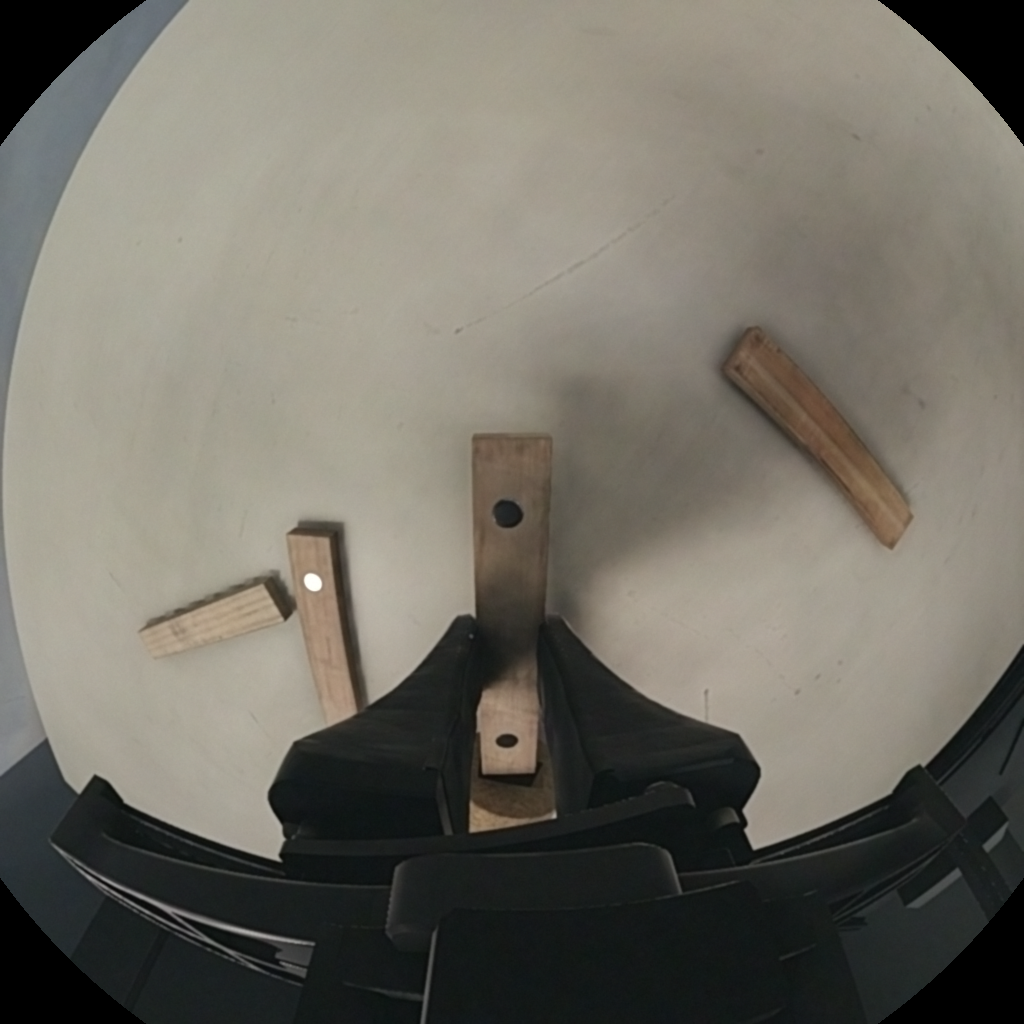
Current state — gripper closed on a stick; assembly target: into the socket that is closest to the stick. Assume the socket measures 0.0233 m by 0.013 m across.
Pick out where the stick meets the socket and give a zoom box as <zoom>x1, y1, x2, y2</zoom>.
<zoom>440, 590, 660, 810</zoom>
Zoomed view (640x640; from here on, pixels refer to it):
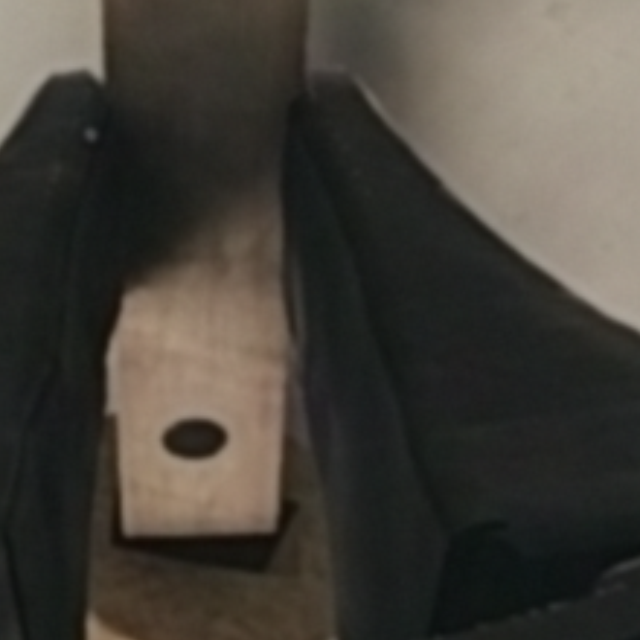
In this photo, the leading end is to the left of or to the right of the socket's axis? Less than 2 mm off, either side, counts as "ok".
ok
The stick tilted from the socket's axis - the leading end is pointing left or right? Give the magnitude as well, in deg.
13° right
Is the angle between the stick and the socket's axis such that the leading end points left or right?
right
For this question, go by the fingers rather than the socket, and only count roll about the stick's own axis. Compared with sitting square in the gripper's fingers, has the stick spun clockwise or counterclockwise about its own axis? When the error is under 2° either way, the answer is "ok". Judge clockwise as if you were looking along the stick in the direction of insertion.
ok
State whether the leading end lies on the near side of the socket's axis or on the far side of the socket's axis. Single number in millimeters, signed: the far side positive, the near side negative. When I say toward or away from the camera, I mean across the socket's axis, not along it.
-3
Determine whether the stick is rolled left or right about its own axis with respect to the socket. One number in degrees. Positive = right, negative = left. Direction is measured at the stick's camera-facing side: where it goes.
5
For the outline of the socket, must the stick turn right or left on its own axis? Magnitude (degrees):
5° left
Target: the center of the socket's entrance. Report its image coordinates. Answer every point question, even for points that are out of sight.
(208, 525)
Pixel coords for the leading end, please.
(199, 513)
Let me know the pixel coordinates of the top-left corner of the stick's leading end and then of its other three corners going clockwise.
(124, 491), (272, 488), (276, 534), (124, 537)
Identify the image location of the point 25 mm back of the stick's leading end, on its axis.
(200, 371)
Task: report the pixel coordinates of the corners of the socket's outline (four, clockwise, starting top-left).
(120, 468), (300, 501), (300, 581), (109, 547)
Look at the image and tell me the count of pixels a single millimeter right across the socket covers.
8.2
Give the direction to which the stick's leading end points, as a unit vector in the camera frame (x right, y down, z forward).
[-0.01, 0.95, 0.31]
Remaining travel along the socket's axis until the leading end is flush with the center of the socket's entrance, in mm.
5 mm
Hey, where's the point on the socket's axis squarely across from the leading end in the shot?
(219, 501)
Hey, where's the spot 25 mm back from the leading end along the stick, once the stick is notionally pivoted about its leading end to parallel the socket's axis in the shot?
(257, 377)
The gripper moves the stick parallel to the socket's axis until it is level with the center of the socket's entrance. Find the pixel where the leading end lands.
(189, 536)
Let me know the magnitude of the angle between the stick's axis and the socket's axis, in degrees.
14
